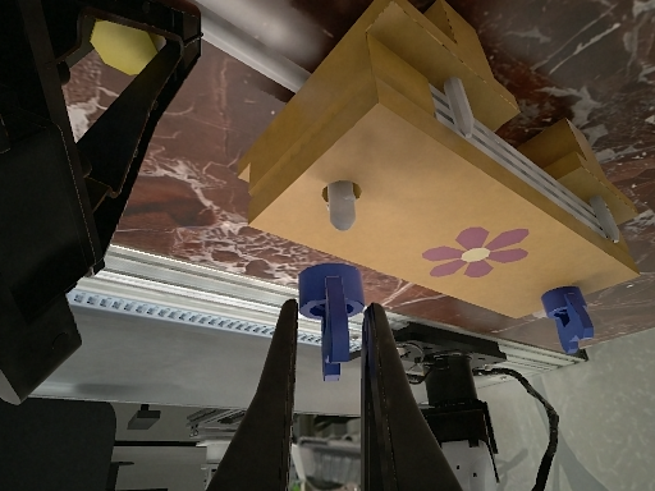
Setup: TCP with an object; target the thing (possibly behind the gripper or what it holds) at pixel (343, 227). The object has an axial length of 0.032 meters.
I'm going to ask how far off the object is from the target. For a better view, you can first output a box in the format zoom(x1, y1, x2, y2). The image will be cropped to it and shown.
zoom(250, 190, 430, 370)
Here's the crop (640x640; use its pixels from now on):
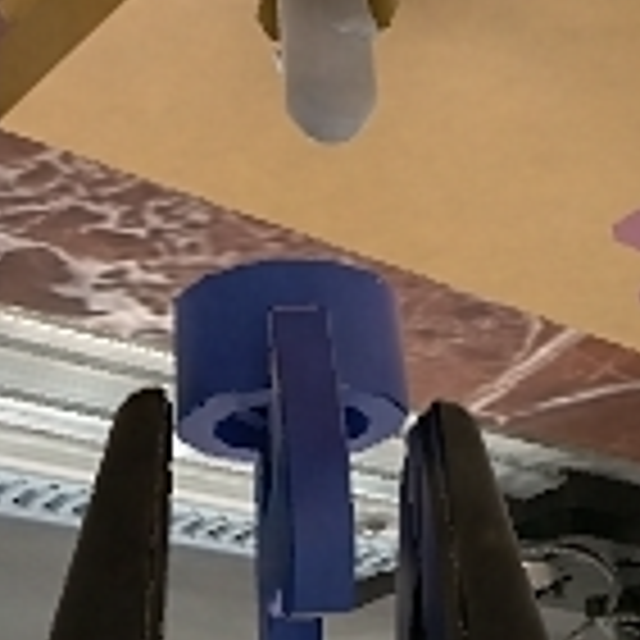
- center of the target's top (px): [334, 131]
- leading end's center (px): [284, 303]
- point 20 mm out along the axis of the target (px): [350, 316]
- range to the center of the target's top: 14.4 cm
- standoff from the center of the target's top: 16.2 mm
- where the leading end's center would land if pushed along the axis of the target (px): [275, 157]
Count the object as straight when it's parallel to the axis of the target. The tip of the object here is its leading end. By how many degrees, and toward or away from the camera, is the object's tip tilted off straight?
3.3 degrees, toward the camera.
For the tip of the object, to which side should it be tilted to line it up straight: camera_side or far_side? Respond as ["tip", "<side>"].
["tip", "far_side"]
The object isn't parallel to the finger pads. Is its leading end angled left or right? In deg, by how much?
3.4 degrees left
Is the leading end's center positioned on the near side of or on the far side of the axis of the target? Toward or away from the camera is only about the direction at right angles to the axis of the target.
far side
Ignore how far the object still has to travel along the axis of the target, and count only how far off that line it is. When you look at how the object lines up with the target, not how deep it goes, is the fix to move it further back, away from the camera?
No
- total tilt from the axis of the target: 3.4 degrees
